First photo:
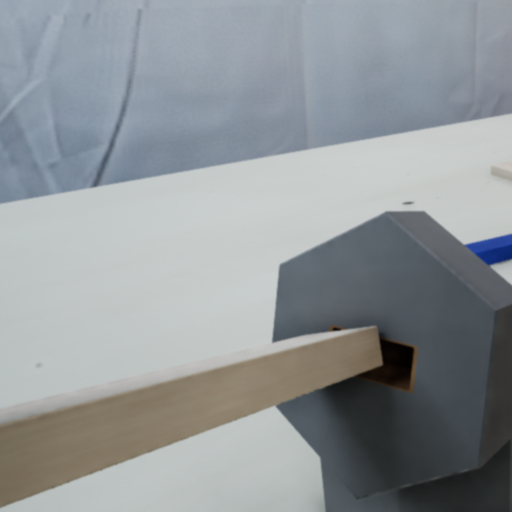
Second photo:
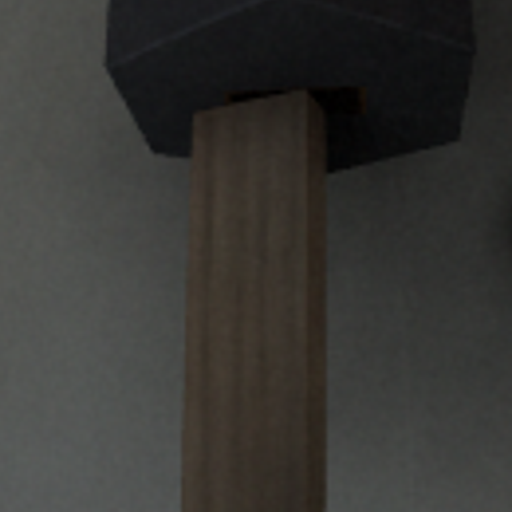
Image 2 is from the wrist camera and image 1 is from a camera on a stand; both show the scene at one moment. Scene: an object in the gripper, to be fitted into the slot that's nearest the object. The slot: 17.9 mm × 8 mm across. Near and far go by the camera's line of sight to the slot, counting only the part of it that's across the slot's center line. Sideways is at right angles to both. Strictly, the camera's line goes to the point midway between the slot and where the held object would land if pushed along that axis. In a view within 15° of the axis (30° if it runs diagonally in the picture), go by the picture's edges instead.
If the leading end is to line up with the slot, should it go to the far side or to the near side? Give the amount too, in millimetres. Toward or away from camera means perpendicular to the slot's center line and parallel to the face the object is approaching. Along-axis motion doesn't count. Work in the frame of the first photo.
4.2 mm to the near side
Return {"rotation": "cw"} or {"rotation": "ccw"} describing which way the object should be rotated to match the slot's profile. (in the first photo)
{"rotation": "cw"}
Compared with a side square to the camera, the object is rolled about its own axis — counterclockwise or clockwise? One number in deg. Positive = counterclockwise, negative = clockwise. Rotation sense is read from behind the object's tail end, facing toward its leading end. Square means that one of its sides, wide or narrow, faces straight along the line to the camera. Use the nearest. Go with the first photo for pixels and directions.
-8
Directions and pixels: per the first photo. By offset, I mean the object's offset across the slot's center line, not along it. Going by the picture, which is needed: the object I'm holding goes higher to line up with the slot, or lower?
lower
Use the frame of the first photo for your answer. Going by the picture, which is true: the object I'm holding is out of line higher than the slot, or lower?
higher
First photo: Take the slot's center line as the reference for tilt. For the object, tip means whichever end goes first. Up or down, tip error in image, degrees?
Down 2°
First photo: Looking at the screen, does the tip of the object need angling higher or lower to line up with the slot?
Higher
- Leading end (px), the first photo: [343, 349]
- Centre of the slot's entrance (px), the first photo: [369, 357]
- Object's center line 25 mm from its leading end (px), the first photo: [248, 377]
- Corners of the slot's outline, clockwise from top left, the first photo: [332, 327], [414, 347], [409, 390], [328, 367]
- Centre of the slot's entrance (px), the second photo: [296, 103]
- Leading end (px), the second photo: [258, 110]
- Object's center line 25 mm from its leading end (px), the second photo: [256, 272]
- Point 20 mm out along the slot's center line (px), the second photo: [298, 230]
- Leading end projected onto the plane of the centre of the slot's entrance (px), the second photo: [258, 102]
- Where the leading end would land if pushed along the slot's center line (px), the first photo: [347, 348]
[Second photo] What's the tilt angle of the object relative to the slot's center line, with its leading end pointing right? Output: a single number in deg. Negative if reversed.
+1
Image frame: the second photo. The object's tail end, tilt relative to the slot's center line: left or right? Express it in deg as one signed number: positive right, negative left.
-1
